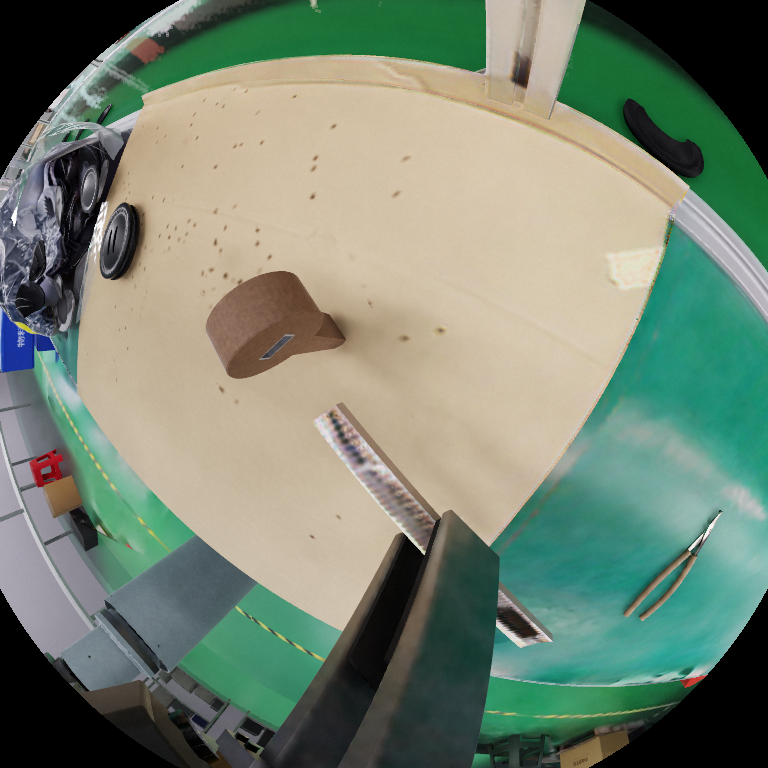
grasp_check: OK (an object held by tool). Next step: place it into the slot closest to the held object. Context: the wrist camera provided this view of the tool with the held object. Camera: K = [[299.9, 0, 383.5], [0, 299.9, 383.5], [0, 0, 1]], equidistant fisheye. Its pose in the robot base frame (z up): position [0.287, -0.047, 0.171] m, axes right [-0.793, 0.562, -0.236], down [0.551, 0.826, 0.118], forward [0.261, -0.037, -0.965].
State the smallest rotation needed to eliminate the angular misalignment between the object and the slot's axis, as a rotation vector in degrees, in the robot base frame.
[-2, 0, -6]
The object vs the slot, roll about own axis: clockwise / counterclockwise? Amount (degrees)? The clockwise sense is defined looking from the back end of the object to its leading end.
6° counterclockwise
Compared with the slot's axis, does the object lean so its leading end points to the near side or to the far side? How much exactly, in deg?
4° to the far side
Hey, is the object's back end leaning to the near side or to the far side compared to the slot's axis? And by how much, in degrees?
4° to the near side
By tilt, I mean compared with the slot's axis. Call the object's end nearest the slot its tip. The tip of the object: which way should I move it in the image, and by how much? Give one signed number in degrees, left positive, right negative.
-4°
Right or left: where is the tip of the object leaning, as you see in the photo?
left
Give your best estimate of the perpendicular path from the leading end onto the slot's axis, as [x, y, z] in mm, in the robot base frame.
[5.5, 0.0, -4.6]
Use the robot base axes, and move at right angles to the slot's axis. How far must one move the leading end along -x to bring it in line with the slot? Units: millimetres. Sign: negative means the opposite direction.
-5.5
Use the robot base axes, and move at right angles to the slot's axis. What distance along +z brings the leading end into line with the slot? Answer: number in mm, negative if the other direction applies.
-4.6
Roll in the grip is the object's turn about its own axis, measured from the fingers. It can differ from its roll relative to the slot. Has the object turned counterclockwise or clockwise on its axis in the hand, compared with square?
clockwise
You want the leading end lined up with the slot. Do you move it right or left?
left
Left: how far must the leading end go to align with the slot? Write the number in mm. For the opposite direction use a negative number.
2.7
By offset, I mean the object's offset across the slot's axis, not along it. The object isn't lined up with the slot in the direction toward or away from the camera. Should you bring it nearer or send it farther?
Farther
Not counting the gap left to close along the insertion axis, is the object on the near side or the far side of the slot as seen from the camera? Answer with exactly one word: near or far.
near
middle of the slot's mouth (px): x=276, y=347
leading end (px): x=325, y=410
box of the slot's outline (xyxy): [260, 336, 293, 358]
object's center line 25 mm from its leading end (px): x=371, y=468
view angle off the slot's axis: 71°
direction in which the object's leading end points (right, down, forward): [-0.63, -0.77, 0.09]
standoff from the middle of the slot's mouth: 30.4 mm
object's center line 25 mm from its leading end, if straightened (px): x=366, y=470
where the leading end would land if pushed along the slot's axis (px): x=279, y=338
